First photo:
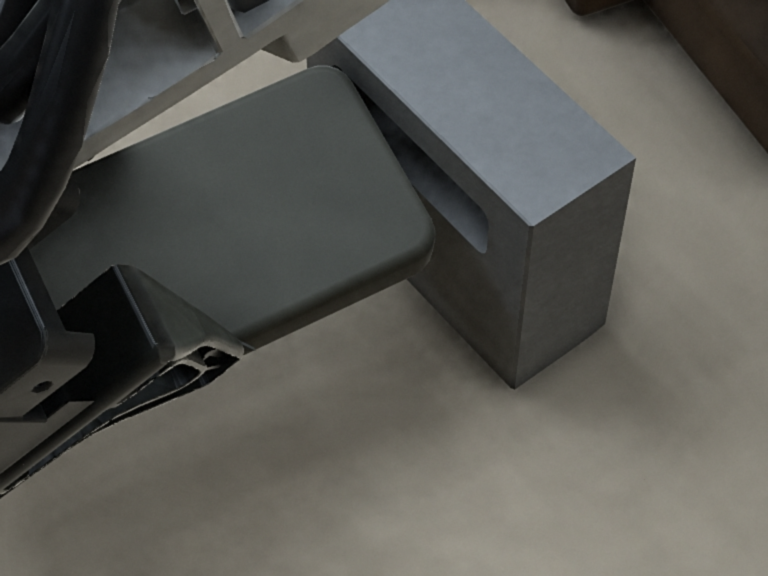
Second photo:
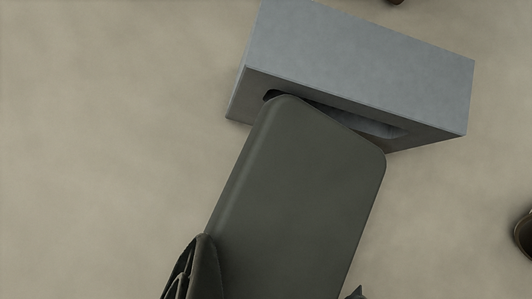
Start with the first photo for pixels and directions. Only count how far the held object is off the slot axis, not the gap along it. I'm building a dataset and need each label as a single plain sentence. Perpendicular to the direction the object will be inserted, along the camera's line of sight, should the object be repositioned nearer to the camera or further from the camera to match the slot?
It should be repositioned further from the camera.
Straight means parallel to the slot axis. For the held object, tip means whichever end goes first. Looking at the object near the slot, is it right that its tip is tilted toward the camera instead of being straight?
Yes
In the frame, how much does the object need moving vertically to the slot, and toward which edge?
2.2 mm, toward the bottom edge
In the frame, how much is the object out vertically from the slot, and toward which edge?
2.2 mm, toward the top edge
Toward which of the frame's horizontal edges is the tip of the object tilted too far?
Toward the bottom edge
